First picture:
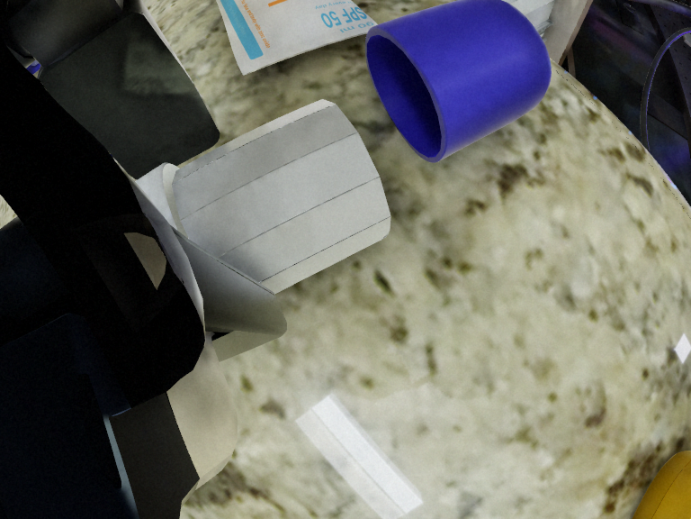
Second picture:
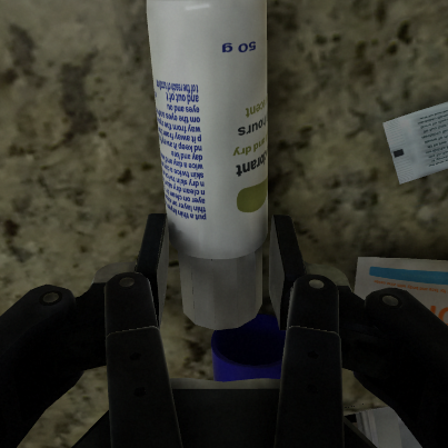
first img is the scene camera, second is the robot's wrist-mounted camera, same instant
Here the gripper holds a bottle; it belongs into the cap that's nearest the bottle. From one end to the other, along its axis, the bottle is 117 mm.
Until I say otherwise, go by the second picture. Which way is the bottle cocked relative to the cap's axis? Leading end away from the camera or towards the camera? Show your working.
If it were straight, the bottle would be seen about 57° from end-on
It's seen about 49° from end-on
Its rear end leans 57 - 49 = 8° towards the camera, so its leading end points away from the camera
Answer: away
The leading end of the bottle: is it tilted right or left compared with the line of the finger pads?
right
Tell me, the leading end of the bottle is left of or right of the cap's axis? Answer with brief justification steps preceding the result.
Leading end at (221, 301), cap at (254, 338)
Gap along the axis ≈ 20.4 mm
Pushed straight in, it lands at (223, 343)
Its miss has a component of 31.1 px left
Scale that way ≈ 2.37 px/mm
Offset = 31.1 / 2.37 = 13.1 mm
Answer: left
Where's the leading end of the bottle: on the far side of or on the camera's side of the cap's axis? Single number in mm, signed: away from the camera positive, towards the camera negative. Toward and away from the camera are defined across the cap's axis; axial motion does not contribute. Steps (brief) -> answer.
The second picture: leading end at (221, 301), cap at (254, 338)
The first picture: leading end at (352, 169), cap at (401, 97)
Let g be the gap along the axis, d the offset away from the second picture's camera, and s the offset to the right in the second picture
s ≈ -13.1 mm
In the second picture it looks 14.1 mm out along the axis: 0.79 g + 0.61 d + 0.02 s = 14.1
In the first picture it looks 9.3 mm across the axis (down is positive): 0.55 d - 0.84 s = 9.3
Solving: g = 20.6 mm, d = -3.1 mm
Answer: -3.1
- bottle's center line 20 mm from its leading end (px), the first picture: (268, 210)
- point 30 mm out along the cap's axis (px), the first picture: (293, 152)
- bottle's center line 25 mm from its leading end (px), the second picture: (219, 249)
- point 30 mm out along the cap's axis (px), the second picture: (253, 275)
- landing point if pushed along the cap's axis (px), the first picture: (432, 128)
